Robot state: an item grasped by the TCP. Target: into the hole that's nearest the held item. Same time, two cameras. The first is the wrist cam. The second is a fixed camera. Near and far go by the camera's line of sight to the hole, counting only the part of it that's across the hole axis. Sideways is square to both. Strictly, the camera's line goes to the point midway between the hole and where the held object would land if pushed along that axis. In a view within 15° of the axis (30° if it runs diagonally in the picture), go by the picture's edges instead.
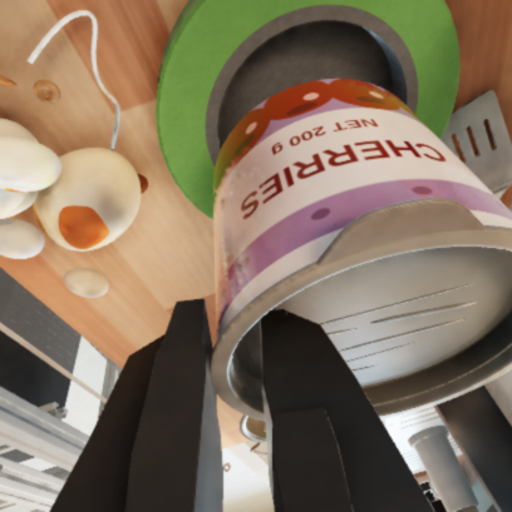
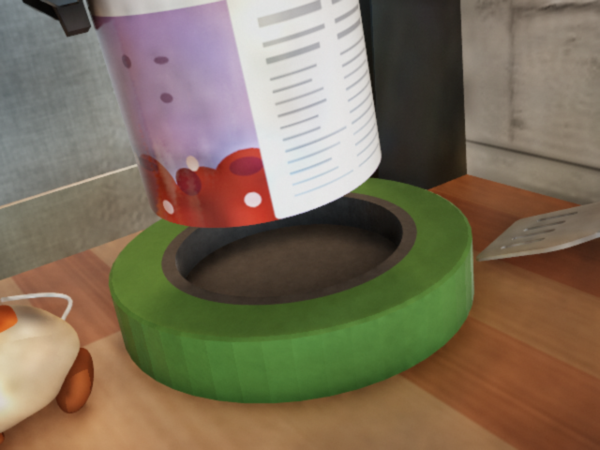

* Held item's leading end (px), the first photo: (319, 183)
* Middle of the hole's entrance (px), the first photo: (314, 128)
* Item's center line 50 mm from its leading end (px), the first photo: (380, 337)
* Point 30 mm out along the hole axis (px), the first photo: (347, 175)
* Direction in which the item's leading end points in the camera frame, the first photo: [-0.12, -0.65, 0.75]
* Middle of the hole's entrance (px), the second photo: (288, 238)
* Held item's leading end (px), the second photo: (264, 171)
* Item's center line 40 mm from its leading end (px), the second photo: (229, 19)
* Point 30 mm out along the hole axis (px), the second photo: (273, 139)
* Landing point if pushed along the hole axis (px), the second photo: (277, 251)
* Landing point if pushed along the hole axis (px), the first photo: (298, 145)
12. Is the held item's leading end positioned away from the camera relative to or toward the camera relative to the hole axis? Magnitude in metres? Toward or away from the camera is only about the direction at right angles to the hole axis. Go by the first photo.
Away, 0.0023 m
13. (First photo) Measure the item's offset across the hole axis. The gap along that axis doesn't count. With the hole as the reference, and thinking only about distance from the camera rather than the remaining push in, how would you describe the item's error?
Further from the camera than the target
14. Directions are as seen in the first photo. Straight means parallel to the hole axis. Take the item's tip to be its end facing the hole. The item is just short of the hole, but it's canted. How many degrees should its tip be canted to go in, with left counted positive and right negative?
+4°
